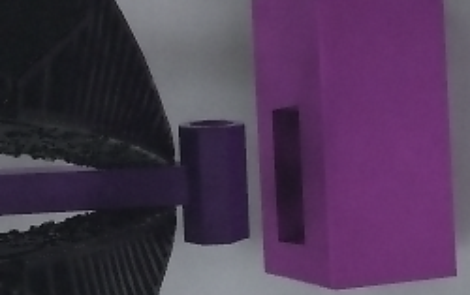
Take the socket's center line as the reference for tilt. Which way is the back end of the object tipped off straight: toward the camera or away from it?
The back end is tipped away from the camera.
